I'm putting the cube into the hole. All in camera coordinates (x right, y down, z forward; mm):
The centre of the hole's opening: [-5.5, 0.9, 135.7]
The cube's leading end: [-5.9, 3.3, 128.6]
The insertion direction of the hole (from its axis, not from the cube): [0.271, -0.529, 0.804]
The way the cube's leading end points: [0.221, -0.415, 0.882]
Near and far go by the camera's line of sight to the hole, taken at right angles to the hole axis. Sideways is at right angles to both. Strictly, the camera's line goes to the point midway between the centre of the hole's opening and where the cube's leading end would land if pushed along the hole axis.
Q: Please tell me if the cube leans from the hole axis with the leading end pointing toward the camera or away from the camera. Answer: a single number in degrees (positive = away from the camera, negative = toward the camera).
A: 8.4
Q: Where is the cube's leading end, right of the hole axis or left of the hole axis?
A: Right
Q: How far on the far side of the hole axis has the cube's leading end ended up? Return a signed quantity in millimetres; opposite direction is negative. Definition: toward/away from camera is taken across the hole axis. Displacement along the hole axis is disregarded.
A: -2.3
